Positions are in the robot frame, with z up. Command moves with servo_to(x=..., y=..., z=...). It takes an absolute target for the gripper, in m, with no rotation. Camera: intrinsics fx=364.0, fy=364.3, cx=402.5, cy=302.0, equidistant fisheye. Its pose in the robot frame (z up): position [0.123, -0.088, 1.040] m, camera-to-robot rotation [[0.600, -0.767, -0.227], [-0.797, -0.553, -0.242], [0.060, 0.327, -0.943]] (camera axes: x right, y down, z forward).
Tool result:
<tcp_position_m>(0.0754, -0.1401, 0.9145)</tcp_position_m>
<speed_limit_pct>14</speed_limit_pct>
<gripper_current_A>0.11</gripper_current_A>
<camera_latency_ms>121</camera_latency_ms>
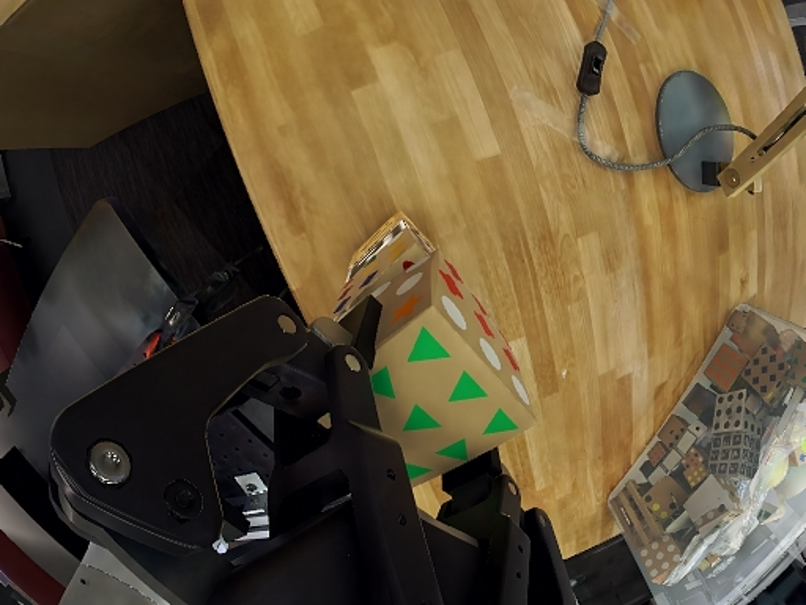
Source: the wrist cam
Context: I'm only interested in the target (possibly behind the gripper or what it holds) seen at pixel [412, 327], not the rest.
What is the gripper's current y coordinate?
-0.1401

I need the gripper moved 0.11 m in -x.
servo_to(x=-0.0346, y=-0.1401, z=0.9145)

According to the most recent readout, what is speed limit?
14%
